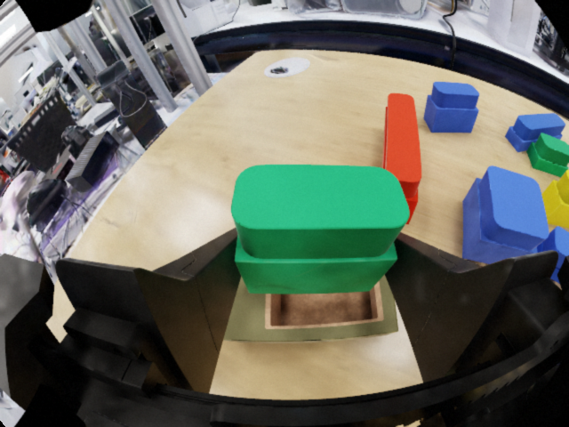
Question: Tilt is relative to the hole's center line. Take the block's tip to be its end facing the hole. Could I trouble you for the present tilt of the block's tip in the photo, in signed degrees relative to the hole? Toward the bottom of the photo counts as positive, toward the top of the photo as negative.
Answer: +4.5°
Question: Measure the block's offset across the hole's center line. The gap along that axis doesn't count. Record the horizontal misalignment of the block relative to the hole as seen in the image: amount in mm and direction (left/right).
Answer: 3.2 mm left
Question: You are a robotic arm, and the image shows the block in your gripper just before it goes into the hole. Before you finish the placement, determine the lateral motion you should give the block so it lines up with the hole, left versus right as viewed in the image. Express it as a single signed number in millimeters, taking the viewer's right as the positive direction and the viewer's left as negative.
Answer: +3.2 mm
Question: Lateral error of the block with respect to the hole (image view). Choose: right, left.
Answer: Left
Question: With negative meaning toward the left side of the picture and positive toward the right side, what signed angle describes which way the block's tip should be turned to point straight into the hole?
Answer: +12.4°
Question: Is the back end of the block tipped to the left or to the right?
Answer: right
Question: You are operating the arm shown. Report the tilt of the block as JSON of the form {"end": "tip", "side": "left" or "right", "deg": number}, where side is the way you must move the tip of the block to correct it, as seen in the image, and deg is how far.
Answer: {"end": "tip", "side": "right", "deg": 12.4}
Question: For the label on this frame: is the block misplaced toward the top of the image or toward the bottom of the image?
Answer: Top
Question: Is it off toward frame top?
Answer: Yes
